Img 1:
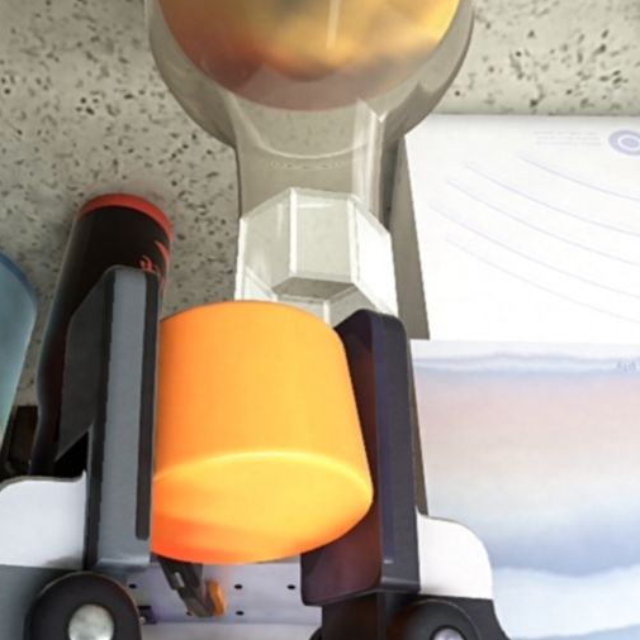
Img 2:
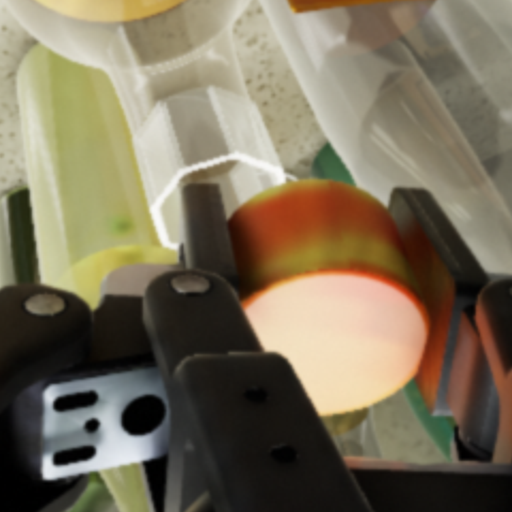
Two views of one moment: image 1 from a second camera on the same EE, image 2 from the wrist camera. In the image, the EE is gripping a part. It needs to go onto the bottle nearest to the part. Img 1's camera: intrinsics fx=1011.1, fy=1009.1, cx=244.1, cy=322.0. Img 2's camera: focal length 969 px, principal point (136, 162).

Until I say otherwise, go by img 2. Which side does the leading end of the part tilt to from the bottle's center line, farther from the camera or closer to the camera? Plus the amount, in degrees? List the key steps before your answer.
If it were straight, the part would be seen about 50° from end-on
It's seen about 41° from end-on
Its rear end leans 50 - 41 = 9° closer to the camera, so its leading end points farther from the camera
So: farther, 9°
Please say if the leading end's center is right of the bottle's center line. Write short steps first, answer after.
Leading end at (306, 249), bottle at (221, 208)
Gap along the axis ≈ 11.4 mm
Pushed straight on, it lands at (287, 203)
Its miss has a component of 64.0 px right
Scale that way ≈ 5.71 px/mm
Offset = 64.0 / 5.71 = 11.2 mm
So: yes
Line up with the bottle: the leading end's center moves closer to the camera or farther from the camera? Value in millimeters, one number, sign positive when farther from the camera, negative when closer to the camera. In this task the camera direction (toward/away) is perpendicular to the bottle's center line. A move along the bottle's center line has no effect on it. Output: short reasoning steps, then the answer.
Img 2: leading end at (306, 249), bottle at (221, 208)
Img 1: leading end at (232, 363), bottle at (311, 332)
Let g be the gap along the axis, d the offset away from img 2's camera, and s the offset to the right in img 2
s ≈ 11.2 mm
In img 2 it looks 11.1 mm out along the axis: 0.73 g + 0.69 d - 0.03 s = 11.1
In img 1 it looks 4.2 mm out along the axis: 0.71 g - 0.7 d - 0.06 s = 4.2
Solving: g = 11.4 mm, d = 4.6 mm
So: -4.6
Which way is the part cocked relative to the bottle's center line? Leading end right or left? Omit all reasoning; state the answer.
right
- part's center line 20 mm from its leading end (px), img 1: (246, 497)
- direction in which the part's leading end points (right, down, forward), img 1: [-0.09, -0.81, 0.58]
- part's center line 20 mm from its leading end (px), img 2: (323, 335)
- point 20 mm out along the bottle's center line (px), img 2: (250, 294)
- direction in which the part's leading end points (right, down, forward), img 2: [0.02, -0.58, 0.82]
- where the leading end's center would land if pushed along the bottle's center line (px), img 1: (236, 306)
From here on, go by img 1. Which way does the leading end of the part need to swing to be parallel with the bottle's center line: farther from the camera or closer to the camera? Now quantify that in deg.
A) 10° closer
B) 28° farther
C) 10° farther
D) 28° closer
C
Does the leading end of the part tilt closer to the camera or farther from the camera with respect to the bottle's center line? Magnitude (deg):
closer, 10°
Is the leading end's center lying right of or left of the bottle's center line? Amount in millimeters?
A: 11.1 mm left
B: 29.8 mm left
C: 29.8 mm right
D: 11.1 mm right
A
